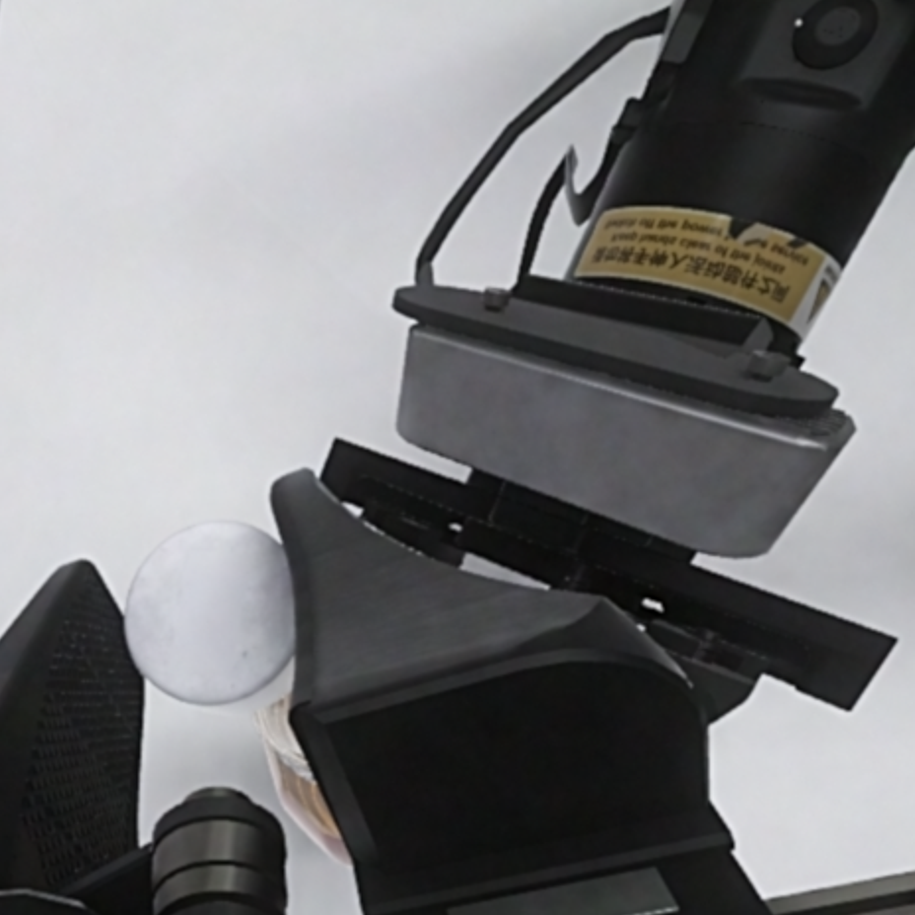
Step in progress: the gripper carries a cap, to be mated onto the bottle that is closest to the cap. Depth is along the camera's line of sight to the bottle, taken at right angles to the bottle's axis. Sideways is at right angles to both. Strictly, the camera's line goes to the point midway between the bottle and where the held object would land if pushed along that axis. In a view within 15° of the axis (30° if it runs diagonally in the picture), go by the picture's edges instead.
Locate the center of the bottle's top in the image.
(317, 692)
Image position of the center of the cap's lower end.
(232, 626)
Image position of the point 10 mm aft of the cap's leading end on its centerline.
(214, 612)
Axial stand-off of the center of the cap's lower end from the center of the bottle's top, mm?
6.7 mm
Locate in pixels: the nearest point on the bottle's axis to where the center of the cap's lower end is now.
(304, 685)
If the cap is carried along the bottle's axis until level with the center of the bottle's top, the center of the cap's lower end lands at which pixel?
(247, 636)
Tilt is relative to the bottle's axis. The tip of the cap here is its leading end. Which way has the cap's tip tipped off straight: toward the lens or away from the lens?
Away from the lens, by 6.7°.
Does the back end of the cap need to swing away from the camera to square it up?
Yes
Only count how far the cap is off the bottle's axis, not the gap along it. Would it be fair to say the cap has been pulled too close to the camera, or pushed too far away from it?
pushed
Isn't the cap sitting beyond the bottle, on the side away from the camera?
Yes
